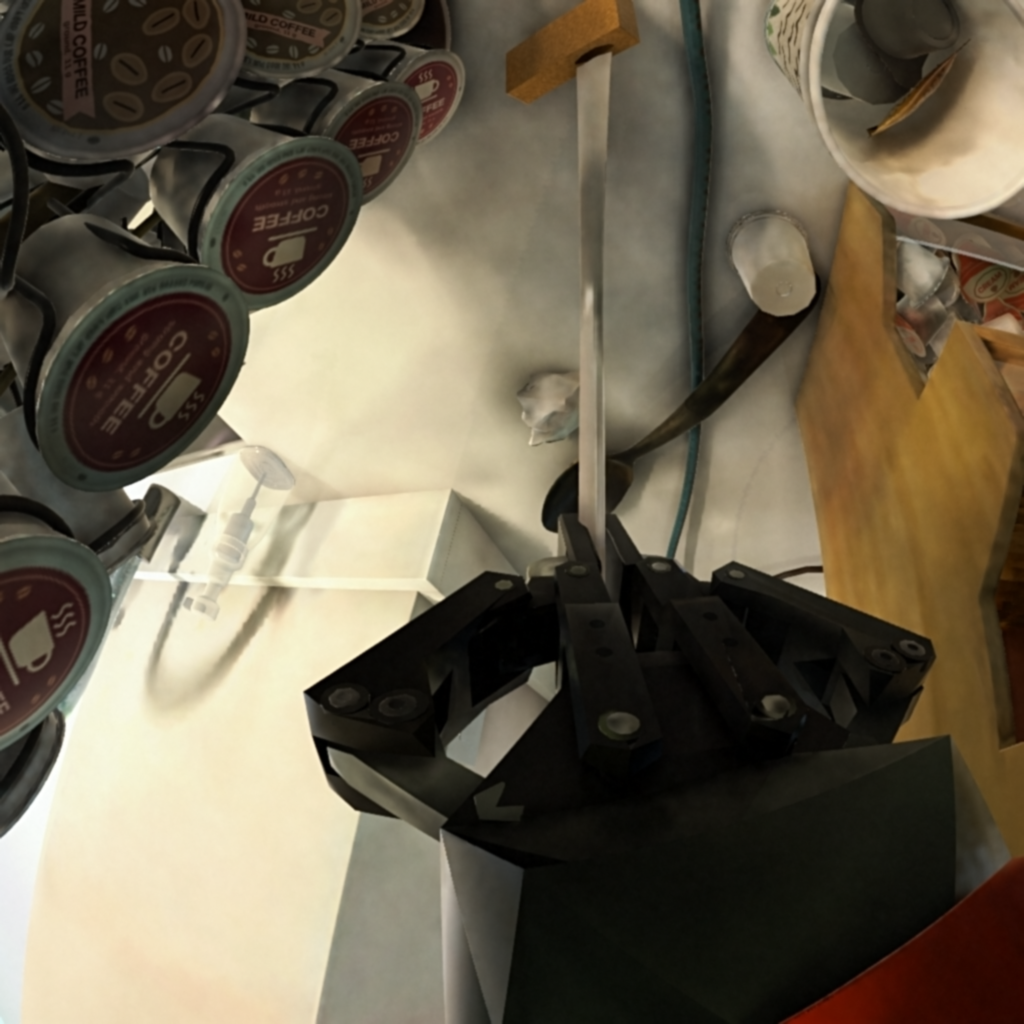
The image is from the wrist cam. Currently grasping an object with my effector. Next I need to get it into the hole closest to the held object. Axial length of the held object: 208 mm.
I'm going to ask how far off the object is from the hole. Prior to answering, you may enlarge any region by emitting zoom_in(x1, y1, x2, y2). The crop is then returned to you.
zoom_in(510, 0, 680, 170)
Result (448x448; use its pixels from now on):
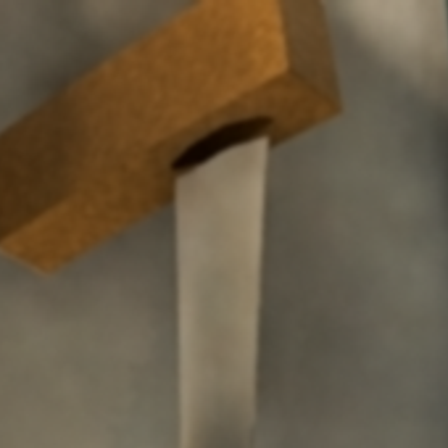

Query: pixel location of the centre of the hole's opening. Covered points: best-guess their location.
[218, 141]

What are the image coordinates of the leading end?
[219, 156]

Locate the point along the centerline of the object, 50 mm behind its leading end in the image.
[237, 433]

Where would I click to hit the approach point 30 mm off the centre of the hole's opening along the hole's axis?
[232, 296]

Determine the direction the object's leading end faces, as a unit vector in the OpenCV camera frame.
[0.01, -1.00, -0.09]

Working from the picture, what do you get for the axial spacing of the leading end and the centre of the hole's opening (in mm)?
1.4 mm

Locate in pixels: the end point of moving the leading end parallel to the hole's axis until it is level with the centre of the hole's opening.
[218, 149]
